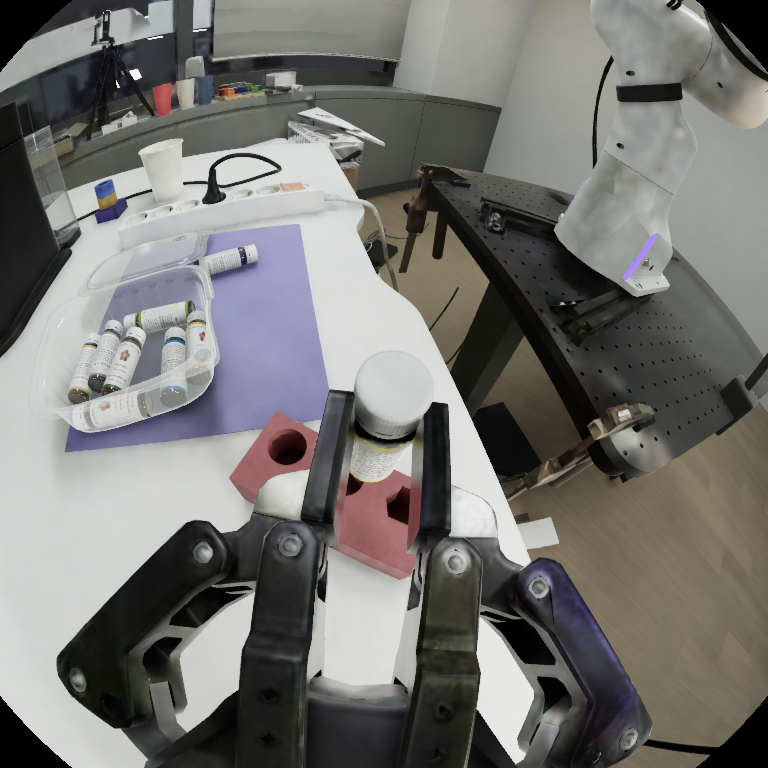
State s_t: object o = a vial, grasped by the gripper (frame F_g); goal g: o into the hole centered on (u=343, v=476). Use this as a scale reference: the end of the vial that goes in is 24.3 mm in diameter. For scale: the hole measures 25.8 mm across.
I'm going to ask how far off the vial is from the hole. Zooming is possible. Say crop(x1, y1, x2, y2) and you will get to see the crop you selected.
crop(240, 300, 520, 580)
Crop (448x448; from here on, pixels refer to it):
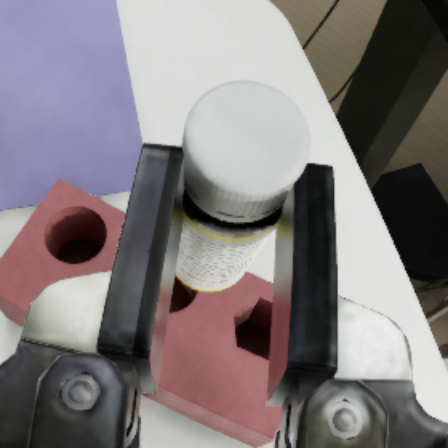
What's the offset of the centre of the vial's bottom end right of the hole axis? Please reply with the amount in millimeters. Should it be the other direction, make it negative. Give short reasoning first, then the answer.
Lower end at (207, 253), hole at (166, 281)
Gap along the axis ≈ 51.6 mm
Pushed straight in, it lands at (194, 308)
Its miss has a component of 32.0 px right
Scale that way ≈ 2.64 px/mm
Offset = 32.0 / 2.64 = 12.1 mm
=> 12.1
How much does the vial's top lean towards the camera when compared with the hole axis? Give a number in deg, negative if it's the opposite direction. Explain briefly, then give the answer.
Lower end at (207, 253)
50 mm back along its center line: (227, 196)
If it were straight, that would be at (231, 159)
The difference has a component of 35.1 px towards the camera
At about 3.99 px/mm, that's 35.1 / 3.99 = 8.8 mm
Its top leans asin(8.8 / 50) = 10° that way, so its lower end points away from the camera
=> 10
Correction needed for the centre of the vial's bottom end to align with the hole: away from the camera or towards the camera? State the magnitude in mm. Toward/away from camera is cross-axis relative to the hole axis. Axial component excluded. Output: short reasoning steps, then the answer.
Lower end at (207, 253), hole at (166, 281)
Gap along the axis ≈ 51.6 mm
Pushed straight in, it lands at (194, 308)
Its miss has a component of 21.4 px towards the camera
Scale that way ≈ 2.44 px/mm
Offset = 21.4 / 2.44 = 8.8 mm
=> Away, 8.8 mm
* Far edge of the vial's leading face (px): (213, 216)
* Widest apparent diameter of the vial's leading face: 80 px
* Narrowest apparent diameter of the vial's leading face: 77 px
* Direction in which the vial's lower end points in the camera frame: [-0.12, 0.44, 0.89]
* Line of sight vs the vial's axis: 15°
